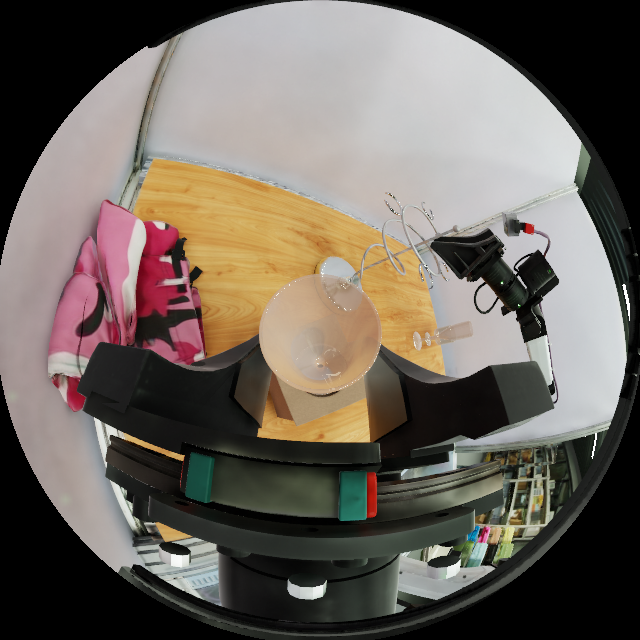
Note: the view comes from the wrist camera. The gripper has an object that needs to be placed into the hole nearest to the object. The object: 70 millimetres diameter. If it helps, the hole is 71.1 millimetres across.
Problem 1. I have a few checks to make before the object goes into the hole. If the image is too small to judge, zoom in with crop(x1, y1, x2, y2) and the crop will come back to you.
crop(250, 310, 350, 410)
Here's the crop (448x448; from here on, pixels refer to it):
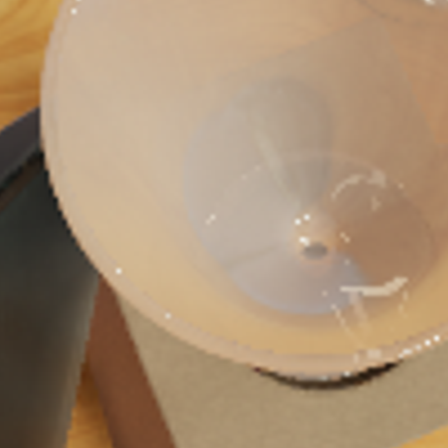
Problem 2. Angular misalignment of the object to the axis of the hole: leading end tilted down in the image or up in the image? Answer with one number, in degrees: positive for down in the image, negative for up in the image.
0
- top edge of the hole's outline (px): (322, 158)
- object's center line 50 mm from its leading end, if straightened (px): (316, 248)
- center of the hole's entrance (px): (322, 274)
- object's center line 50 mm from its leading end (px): (315, 247)
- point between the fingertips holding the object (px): (317, 90)
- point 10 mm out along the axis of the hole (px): (323, 272)
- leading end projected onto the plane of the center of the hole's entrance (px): (315, 264)
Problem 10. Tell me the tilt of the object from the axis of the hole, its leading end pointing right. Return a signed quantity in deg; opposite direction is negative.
0
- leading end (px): (315, 263)
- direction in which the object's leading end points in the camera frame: [0.00, 0.30, 0.96]
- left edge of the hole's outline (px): (204, 273)
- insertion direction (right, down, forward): [0.00, 0.29, 0.96]
